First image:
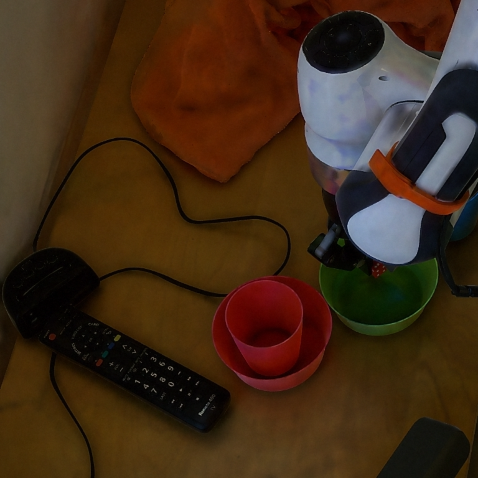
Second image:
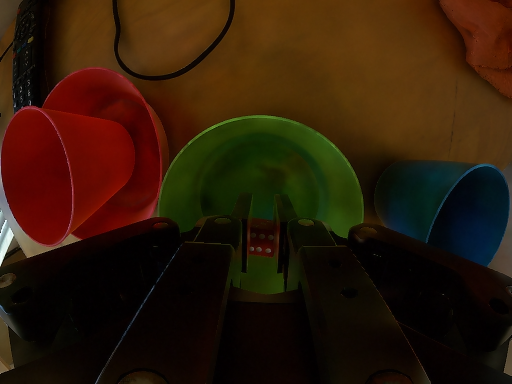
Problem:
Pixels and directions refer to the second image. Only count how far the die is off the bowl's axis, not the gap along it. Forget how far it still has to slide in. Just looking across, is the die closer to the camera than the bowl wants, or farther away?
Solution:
closer
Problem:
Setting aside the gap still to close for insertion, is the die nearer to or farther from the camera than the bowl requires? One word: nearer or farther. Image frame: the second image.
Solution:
nearer
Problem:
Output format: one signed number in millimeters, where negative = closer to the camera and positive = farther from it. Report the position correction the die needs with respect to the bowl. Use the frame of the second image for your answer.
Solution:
1.4
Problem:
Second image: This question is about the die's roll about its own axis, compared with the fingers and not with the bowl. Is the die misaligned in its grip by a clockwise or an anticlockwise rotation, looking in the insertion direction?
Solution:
Clockwise
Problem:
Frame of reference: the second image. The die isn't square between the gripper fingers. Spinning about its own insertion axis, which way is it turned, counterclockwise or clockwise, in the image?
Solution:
clockwise
